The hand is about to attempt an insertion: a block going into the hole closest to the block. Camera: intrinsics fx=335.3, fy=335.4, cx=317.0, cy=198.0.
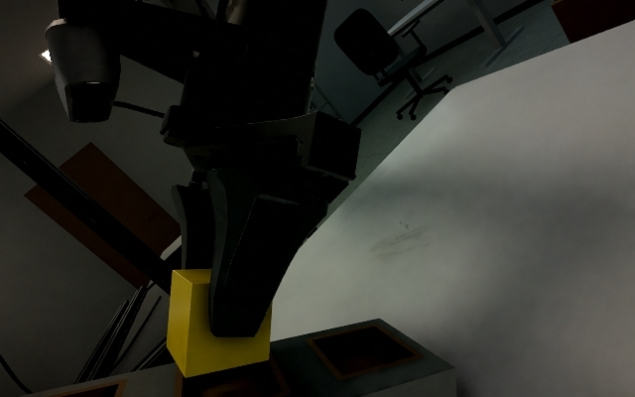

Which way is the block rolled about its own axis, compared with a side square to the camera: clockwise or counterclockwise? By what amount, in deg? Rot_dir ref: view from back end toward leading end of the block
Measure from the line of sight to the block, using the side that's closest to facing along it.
Counterclockwise, 19.8°

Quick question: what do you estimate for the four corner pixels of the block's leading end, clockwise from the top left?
(166, 346), (238, 334), (269, 360), (184, 378)

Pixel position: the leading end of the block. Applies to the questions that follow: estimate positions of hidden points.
(216, 353)

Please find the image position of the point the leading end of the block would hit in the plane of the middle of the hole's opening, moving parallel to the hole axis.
(217, 378)

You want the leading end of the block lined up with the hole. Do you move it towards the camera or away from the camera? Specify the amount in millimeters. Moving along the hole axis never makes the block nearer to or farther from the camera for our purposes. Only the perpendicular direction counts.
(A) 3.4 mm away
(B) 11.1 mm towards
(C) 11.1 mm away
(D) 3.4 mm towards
D

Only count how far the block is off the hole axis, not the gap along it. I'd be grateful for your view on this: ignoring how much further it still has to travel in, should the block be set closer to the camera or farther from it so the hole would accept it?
closer

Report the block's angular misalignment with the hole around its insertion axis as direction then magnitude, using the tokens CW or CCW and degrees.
CCW 14.4

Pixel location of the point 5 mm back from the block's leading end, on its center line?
(216, 343)

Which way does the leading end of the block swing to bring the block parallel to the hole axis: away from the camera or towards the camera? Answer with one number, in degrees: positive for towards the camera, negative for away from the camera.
-3.1

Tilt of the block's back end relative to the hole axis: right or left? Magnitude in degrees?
Right, 7.7°

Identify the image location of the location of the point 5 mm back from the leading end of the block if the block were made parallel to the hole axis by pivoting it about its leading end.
(215, 343)
